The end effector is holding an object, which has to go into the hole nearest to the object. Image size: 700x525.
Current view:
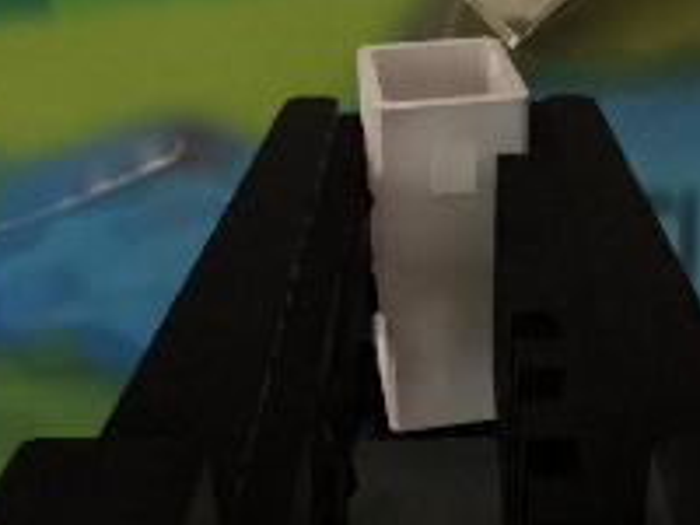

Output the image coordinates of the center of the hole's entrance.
(437, 399)
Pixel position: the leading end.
(441, 381)
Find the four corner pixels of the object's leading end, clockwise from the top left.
(377, 350), (486, 336), (511, 416), (390, 433)
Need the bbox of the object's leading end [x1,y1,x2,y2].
[377, 336, 511, 433]
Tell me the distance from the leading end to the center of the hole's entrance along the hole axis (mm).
2.5 mm
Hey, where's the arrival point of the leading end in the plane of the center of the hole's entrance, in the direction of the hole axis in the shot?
(441, 413)
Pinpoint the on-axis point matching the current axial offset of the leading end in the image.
(437, 369)
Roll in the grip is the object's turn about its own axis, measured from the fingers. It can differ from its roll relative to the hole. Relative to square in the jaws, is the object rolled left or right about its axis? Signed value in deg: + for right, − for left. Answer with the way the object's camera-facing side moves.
10
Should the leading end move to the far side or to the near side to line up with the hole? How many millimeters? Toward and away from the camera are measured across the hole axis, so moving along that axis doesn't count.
far side, 2.2 mm
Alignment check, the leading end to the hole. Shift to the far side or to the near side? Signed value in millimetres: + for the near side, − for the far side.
-2.2
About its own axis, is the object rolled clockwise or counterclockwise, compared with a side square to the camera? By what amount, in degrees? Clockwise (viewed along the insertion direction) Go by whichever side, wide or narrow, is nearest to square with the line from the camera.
counterclockwise, 9 degrees
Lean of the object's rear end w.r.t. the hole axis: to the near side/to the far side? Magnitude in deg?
near side, 17 degrees
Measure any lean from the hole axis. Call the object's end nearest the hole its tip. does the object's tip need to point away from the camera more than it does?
no
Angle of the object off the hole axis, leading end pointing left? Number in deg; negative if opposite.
0
